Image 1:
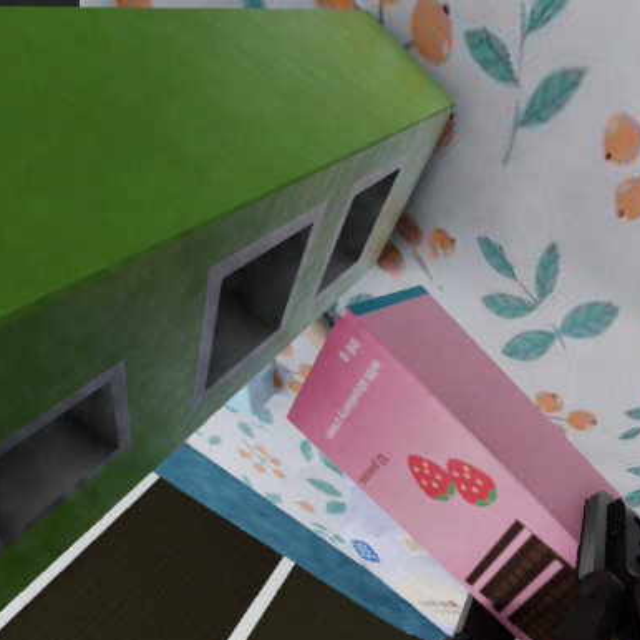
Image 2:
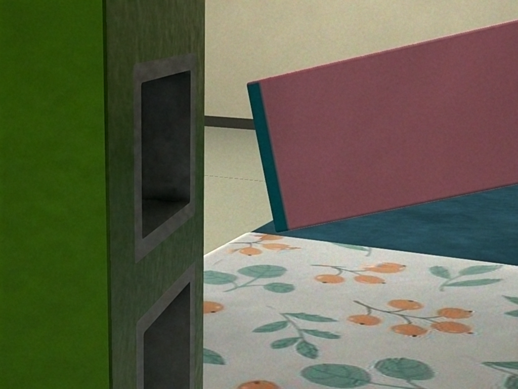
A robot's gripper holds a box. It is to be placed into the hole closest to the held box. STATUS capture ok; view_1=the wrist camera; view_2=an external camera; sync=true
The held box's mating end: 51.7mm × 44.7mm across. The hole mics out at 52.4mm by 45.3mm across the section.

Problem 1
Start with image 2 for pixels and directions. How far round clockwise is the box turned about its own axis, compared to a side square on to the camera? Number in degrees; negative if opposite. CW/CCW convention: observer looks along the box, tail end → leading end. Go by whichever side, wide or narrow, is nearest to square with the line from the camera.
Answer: 1
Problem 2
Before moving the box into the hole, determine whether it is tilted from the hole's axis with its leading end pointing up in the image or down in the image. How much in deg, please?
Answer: 15° down
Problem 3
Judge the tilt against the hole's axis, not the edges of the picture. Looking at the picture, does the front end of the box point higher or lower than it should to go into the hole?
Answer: lower
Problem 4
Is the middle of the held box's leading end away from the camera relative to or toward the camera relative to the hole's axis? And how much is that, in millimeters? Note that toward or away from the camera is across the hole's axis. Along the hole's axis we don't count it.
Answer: 9.7 mm away
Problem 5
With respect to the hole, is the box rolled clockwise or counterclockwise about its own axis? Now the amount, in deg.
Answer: 8° clockwise
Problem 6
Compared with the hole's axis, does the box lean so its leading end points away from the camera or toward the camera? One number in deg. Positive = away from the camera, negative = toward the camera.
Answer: 0
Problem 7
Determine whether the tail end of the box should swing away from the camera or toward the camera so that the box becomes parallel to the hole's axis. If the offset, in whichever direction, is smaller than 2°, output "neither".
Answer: neither
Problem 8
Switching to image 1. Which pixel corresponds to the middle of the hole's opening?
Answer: [257, 309]
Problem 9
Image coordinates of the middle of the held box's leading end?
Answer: [352, 349]
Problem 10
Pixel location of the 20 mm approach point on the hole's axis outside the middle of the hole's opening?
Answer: [310, 348]
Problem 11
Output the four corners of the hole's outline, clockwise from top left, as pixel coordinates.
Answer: [222, 278], [314, 221], [279, 328], [204, 392]
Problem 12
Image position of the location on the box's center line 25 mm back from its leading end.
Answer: [403, 401]
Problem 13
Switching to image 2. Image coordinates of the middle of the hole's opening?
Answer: [168, 148]
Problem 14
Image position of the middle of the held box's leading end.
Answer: [274, 156]
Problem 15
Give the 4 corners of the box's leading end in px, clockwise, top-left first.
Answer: [243, 82], [273, 92], [300, 219], [275, 233]
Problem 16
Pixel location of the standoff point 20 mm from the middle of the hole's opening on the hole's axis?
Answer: [230, 151]
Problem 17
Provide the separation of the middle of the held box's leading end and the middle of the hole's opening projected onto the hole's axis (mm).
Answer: 32.0
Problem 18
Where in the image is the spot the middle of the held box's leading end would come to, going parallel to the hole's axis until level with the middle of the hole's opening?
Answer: [176, 152]
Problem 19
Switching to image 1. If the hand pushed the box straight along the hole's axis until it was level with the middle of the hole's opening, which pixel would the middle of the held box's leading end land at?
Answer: [267, 285]
